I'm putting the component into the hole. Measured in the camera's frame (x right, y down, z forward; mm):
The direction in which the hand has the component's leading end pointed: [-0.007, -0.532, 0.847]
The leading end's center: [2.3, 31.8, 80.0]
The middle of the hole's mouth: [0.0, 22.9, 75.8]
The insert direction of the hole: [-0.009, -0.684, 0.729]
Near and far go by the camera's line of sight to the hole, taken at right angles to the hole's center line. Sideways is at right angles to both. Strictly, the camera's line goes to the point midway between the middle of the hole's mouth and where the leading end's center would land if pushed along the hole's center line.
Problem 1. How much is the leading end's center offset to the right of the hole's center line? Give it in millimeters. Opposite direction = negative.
2.1
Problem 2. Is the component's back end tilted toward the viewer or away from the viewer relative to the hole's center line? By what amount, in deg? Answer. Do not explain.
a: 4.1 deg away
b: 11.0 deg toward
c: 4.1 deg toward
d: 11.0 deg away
b
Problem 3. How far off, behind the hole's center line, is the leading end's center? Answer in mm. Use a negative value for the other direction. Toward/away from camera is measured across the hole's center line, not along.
9.4
